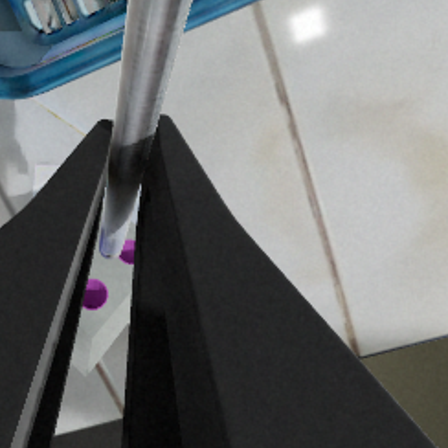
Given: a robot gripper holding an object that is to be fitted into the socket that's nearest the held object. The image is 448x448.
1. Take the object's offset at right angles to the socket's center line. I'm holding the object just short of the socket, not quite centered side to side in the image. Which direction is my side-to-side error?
Rightward.

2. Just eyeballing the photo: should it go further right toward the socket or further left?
It should go further left.

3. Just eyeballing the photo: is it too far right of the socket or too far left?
It's too far right.

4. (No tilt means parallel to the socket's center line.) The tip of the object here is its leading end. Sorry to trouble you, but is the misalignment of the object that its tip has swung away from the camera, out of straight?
Yes

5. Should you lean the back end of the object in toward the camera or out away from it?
away

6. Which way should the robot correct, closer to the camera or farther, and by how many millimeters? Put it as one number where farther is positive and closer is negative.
+2.9 mm

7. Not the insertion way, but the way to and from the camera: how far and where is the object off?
2.9 mm too close to the camera

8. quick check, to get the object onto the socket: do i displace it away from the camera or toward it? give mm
away from the camera, 2.9 mm
